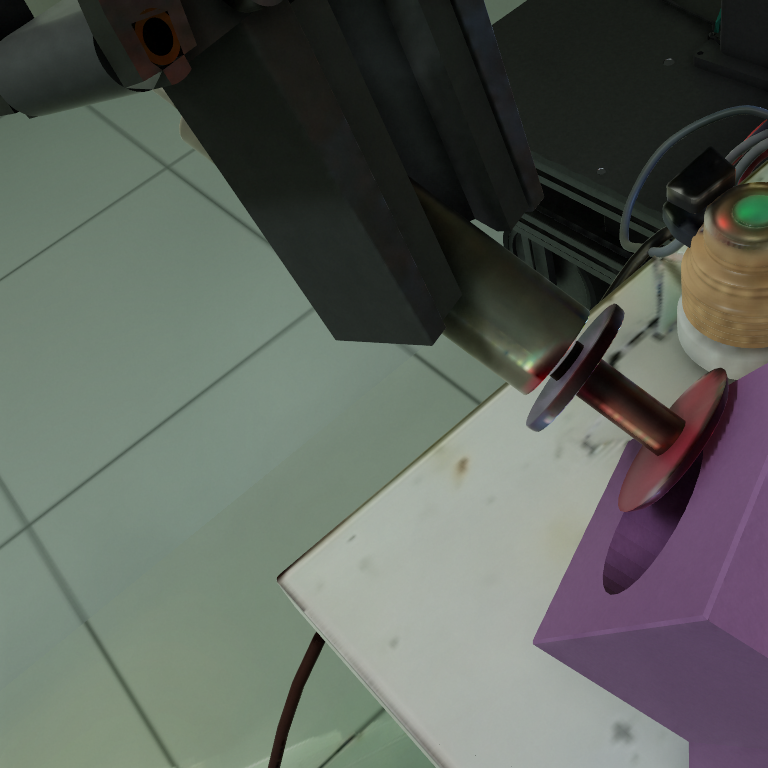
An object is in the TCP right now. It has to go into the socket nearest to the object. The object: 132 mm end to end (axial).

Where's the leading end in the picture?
x=680, y=445
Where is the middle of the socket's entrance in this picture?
x=651, y=512
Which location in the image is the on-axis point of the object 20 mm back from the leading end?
x=593, y=380
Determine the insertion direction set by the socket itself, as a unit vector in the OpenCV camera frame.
[0.85, 0.53, 0.01]
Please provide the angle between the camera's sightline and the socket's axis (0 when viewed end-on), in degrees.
72
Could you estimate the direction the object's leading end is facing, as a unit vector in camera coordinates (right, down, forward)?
[0.80, 0.60, -0.02]
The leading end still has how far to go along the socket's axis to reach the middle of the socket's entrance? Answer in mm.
2 mm
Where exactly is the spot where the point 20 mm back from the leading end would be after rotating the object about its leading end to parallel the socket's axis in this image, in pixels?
x=589, y=388
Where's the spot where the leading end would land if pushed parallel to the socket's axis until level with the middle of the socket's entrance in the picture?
x=690, y=451
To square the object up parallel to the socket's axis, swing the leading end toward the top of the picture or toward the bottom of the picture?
up
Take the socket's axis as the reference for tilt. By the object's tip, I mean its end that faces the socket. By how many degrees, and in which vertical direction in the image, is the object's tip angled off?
5° down
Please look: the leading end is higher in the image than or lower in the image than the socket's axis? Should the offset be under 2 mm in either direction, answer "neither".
higher
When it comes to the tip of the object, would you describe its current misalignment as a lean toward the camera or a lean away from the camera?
Toward
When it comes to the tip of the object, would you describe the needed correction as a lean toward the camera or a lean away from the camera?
Away
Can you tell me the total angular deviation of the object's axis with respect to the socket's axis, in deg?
5
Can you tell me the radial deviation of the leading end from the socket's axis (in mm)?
13
